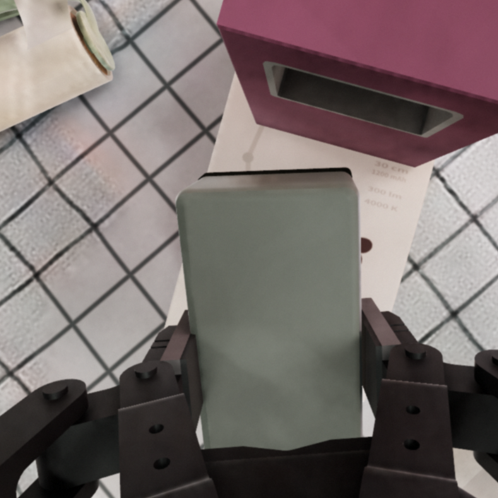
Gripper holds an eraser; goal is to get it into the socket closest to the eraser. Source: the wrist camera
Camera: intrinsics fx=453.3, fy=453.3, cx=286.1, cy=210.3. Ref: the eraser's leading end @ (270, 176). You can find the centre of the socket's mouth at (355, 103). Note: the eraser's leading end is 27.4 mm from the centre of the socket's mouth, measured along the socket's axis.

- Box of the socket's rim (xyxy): [271, 63, 456, 135]
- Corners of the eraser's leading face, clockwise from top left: (174, 190), (202, 170), (350, 164), (357, 184)
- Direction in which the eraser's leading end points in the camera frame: [-0.05, -0.97, -0.26]
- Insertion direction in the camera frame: [0.27, -0.96, 0.01]
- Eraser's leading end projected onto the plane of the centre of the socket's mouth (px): (296, 84)
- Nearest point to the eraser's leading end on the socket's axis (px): (330, 194)
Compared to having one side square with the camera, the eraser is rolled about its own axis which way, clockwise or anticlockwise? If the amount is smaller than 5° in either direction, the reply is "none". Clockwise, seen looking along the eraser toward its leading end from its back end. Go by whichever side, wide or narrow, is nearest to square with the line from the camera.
Anticlockwise
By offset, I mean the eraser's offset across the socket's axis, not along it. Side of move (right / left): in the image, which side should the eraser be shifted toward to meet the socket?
Right
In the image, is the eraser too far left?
Yes
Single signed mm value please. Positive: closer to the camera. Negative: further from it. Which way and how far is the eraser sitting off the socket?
3.4
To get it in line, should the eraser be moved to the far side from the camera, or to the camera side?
To the far side from the camera, 3.4 mm.
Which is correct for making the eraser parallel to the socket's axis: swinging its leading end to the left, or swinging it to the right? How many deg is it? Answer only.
Right, 18°
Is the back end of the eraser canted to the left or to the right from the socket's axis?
Right
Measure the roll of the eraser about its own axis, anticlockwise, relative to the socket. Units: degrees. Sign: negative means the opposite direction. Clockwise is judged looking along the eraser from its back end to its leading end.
2
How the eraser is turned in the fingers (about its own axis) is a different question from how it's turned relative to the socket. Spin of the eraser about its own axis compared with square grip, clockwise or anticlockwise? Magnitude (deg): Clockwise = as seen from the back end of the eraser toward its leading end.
Anticlockwise, 7°
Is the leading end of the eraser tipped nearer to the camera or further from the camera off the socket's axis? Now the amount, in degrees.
Nearer, 17°
